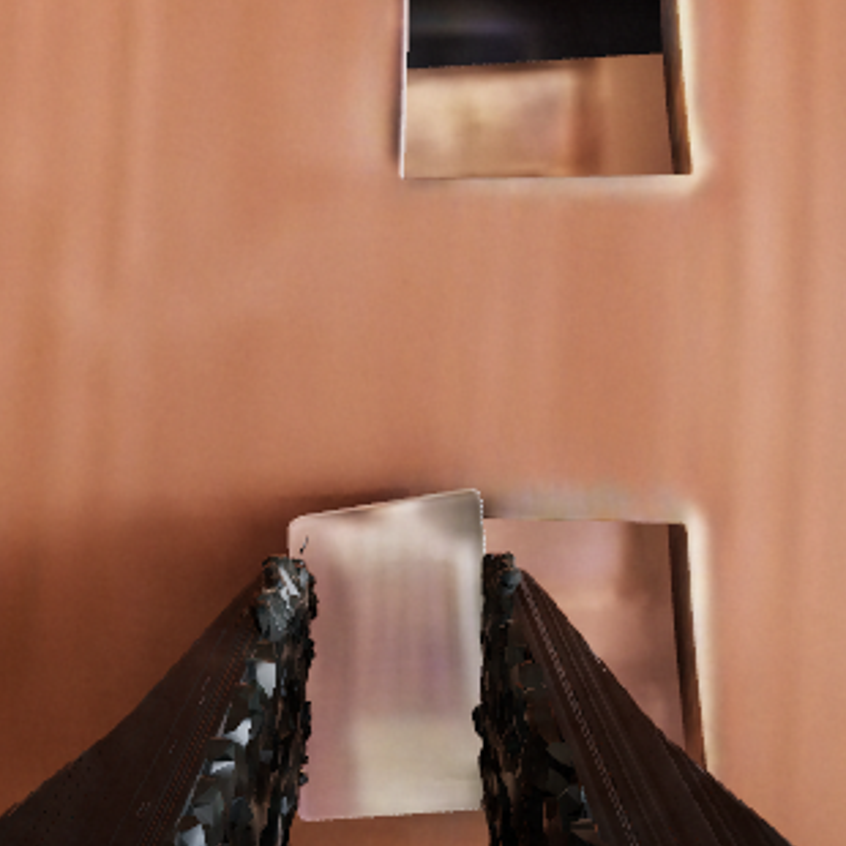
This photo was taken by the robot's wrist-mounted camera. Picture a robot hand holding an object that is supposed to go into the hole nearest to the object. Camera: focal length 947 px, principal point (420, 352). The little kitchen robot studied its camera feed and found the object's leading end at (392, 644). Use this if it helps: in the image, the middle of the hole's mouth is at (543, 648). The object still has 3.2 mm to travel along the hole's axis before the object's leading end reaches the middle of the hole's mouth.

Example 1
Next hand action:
Move the object 18 mm right and 1 mm down in the image. Then push it straight in.
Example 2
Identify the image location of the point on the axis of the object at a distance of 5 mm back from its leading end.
(391, 654)
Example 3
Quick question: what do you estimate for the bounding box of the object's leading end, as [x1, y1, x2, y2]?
[283, 487, 504, 805]
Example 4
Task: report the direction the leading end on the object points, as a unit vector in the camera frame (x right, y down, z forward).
[-0.01, 0.09, 1.00]
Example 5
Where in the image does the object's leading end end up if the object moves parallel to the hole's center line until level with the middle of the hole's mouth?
(393, 637)
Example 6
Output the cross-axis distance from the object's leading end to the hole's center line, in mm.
18 mm
